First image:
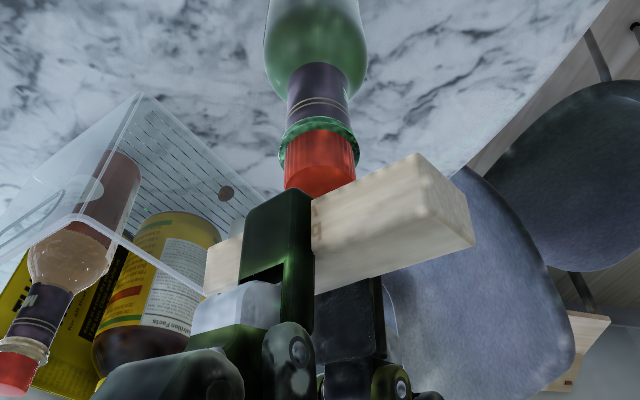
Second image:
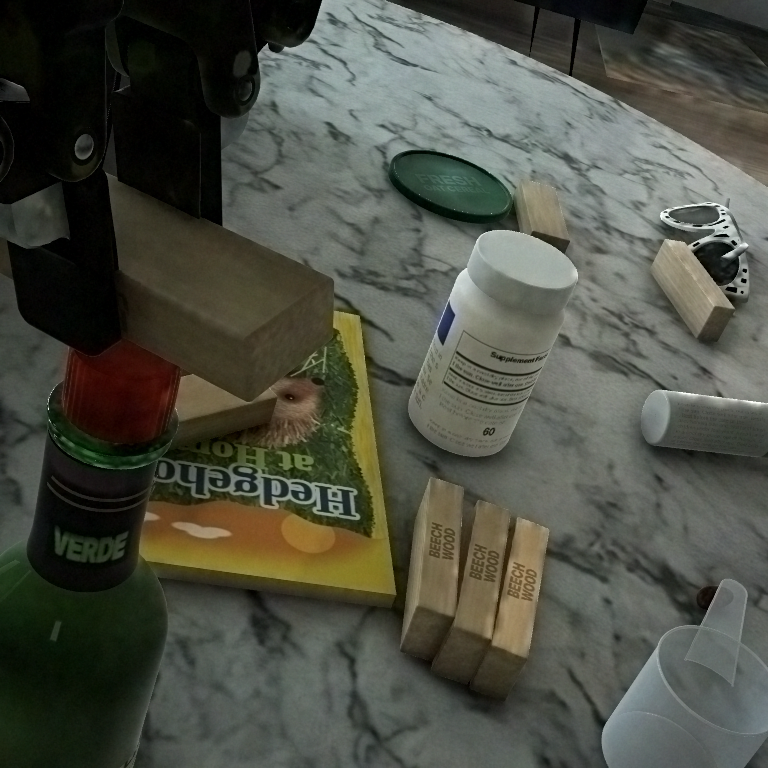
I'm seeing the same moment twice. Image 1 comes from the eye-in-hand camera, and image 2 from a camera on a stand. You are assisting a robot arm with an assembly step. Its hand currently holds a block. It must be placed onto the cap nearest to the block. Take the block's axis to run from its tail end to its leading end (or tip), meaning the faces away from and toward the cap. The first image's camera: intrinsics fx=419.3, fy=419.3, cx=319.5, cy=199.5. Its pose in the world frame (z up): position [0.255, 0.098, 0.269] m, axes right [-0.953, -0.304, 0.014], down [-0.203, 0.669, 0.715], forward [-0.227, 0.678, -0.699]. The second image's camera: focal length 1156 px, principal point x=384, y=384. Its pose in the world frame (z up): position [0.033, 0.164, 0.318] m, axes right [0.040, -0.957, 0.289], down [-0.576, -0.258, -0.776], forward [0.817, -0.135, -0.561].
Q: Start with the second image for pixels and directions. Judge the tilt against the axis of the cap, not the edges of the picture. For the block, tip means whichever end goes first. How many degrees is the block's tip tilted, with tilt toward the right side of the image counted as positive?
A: 12°

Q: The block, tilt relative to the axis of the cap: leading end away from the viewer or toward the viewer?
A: Away

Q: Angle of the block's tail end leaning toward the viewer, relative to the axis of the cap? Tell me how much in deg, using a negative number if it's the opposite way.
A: 3

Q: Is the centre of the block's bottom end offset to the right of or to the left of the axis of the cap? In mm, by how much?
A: 0 mm

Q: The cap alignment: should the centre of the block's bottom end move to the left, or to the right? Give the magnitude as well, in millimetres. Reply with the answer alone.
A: 0 mm
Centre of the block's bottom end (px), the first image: x=321, y=221
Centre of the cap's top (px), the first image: x=320, y=193
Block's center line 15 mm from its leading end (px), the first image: x=323, y=270
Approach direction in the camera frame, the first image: [-0.01, -0.71, 0.70]
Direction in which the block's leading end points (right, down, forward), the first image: [-0.02, -0.85, 0.52]
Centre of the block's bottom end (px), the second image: x=140, y=297
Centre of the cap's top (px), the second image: x=128, y=344
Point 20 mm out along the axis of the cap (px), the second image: x=145, y=262
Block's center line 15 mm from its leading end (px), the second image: x=135, y=233
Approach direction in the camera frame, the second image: [-0.29, 0.78, 0.56]
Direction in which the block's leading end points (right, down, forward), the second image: [-0.08, 0.77, 0.64]
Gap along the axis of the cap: 12 mm
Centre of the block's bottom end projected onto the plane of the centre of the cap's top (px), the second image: x=130, y=346
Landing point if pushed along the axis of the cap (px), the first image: x=321, y=192

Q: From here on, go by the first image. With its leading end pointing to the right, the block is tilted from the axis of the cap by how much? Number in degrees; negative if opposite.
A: 0

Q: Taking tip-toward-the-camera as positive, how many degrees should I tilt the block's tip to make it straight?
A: -13 degrees

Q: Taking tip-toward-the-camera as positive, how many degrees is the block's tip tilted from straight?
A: 13 degrees
